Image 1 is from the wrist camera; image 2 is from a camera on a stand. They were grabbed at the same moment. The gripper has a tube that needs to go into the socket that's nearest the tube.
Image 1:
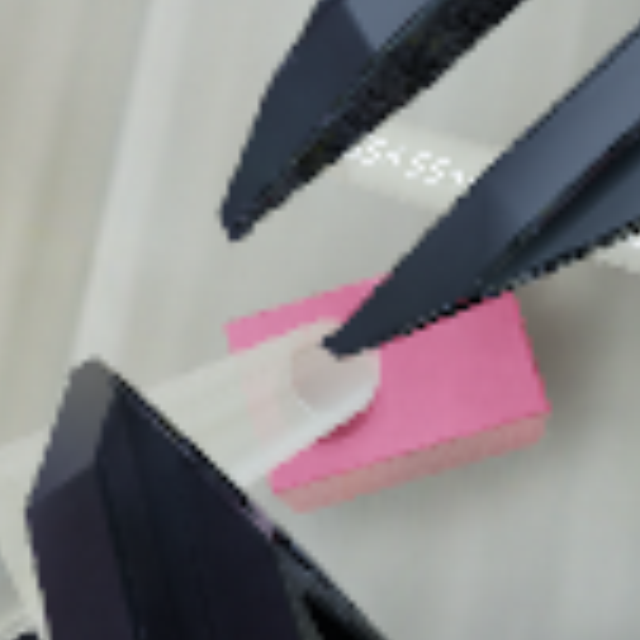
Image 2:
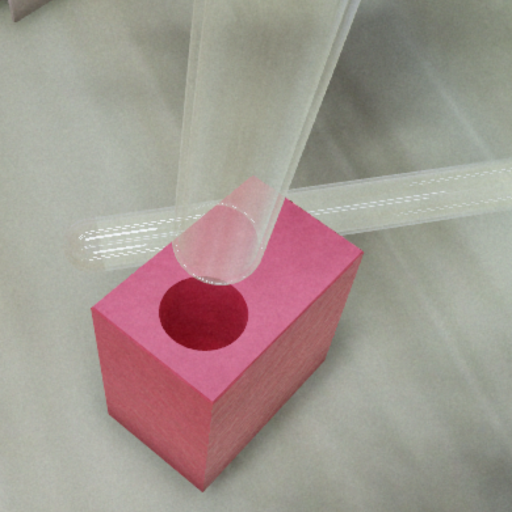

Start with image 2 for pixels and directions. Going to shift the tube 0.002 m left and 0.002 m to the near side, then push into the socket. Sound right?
Not yet. Tilt the tube's top 3.0° left and 15.5° to the far side, pivoting on its bottom. Then make that move, and guide it straight in.
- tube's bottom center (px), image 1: (331, 369)
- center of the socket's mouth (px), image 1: (325, 390)
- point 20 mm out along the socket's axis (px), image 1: (315, 372)
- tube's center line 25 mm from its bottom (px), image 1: (297, 387)
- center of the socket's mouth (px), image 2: (204, 312)
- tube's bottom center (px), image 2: (218, 242)
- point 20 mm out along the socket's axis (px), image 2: (208, 243)
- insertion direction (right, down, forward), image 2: [-0.14, 0.50, 0.86]
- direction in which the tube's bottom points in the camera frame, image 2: [-0.18, 0.24, 0.95]
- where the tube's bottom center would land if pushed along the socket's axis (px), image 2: (212, 304)
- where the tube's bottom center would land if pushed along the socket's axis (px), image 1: (340, 386)
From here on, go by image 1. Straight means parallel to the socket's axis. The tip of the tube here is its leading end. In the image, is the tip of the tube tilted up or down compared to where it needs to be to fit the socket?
up
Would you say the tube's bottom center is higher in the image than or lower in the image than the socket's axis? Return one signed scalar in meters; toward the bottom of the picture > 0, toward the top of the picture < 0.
-0.001
